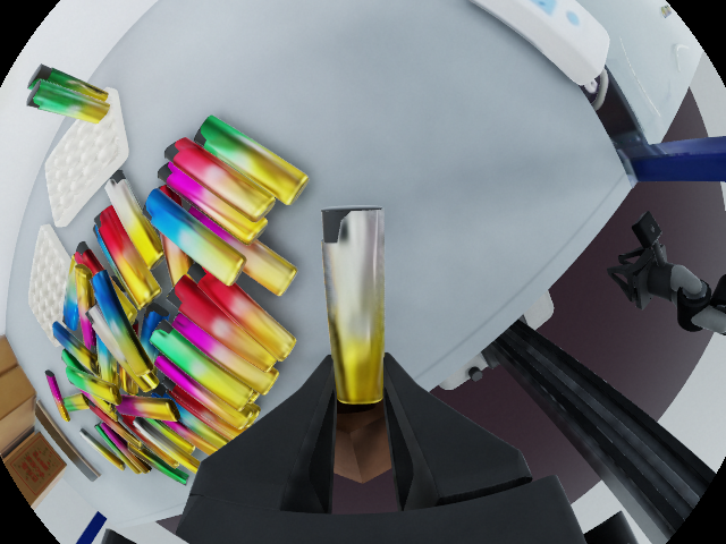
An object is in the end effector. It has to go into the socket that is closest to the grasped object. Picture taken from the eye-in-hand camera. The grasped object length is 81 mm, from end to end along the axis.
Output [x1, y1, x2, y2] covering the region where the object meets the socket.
[260, 220, 480, 440]
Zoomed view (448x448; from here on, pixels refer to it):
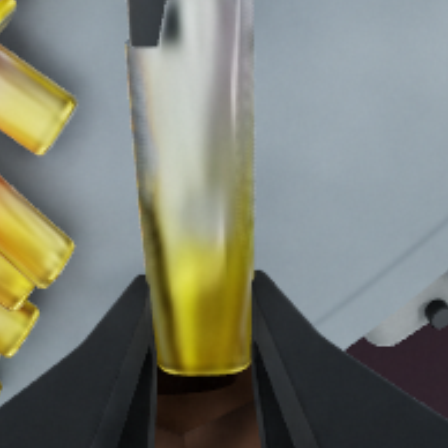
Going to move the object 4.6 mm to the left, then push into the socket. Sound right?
Not yet. Tilt the object's tail end 5° to the left and 8° away from the viewer, pivoting on its leading end. Then make that move, and guide it straight in.
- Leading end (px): [204, 362]
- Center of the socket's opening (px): [186, 376]
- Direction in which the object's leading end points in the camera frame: [0.03, 0.95, 0.32]
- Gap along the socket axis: 3.3 mm
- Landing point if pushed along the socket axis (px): [206, 373]
